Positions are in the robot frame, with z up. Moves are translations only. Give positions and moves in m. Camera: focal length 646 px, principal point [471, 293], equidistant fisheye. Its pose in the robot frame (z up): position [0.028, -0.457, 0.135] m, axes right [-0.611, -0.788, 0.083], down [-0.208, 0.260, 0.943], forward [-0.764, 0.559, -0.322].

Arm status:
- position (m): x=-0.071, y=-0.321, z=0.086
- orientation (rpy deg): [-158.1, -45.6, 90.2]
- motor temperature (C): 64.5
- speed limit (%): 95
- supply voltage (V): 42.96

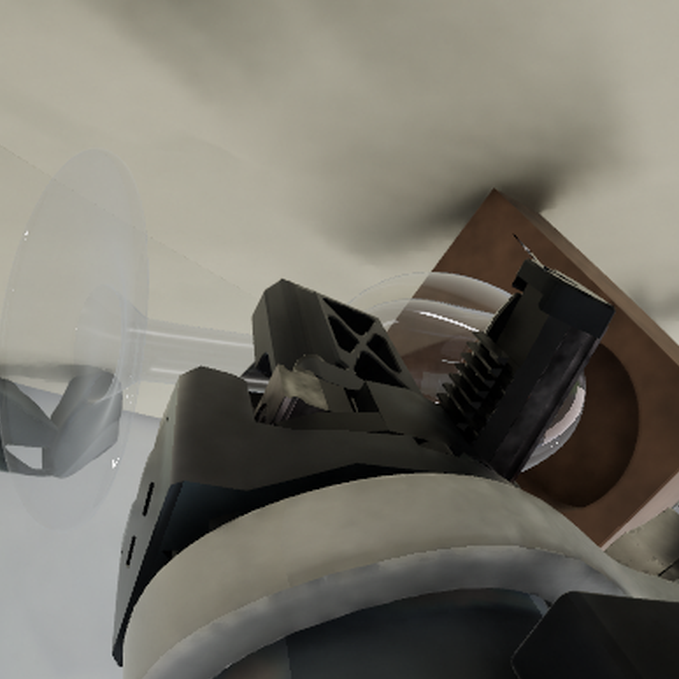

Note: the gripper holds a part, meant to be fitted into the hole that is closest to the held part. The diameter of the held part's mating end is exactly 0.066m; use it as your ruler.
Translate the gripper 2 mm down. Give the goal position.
x=-0.071, y=-0.321, z=0.084
